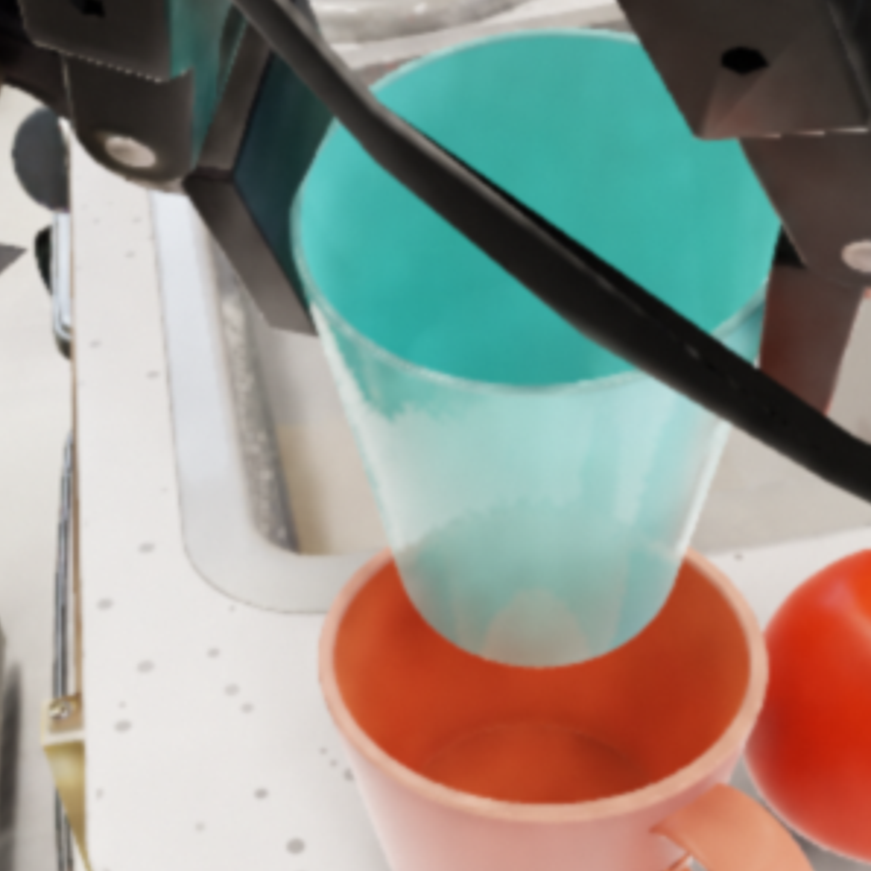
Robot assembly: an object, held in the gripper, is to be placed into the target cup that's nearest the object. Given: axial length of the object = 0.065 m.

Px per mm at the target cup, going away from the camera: 5.3
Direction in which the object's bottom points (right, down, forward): [0.19, 0.51, 0.84]
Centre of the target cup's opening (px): (534, 642)
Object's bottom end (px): (534, 549)
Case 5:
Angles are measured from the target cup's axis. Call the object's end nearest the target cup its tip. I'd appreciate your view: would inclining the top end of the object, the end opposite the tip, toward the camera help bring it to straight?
No
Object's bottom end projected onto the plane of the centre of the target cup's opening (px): (534, 589)
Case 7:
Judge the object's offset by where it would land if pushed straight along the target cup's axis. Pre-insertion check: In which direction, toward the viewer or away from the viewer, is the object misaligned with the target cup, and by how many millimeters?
Away from the viewer, 10.6 mm
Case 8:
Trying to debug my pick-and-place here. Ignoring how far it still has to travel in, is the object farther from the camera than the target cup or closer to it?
Farther
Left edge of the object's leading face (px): (396, 548)
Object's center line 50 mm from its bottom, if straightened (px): (537, 215)
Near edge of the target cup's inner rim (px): (533, 803)
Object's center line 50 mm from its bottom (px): (538, 300)
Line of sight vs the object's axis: 32 degrees
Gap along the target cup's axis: 7.3 mm
